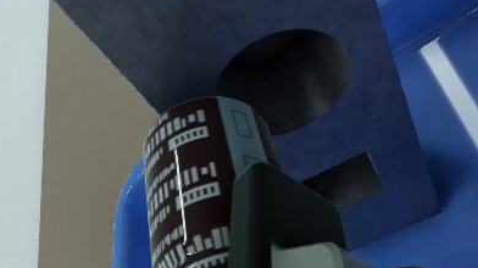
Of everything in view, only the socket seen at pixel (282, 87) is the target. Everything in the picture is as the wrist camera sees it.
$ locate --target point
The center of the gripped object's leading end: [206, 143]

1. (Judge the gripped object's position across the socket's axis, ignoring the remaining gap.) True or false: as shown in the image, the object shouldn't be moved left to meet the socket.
True
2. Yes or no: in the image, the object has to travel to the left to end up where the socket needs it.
No
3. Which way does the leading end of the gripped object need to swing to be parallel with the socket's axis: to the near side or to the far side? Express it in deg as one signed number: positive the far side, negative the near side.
-5
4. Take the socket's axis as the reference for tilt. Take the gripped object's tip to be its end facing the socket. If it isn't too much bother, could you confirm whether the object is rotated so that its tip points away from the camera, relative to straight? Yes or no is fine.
Yes
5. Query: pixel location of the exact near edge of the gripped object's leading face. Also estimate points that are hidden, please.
[186, 98]
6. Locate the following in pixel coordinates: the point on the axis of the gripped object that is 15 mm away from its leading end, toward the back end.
[215, 190]
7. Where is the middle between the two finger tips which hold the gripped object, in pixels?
[236, 238]
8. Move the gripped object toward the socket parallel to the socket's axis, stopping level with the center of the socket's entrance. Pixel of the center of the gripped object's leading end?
[198, 115]
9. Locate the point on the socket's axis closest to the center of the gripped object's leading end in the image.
[294, 114]
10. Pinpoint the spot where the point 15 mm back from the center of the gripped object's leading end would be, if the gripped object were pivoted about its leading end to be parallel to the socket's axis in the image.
[219, 193]
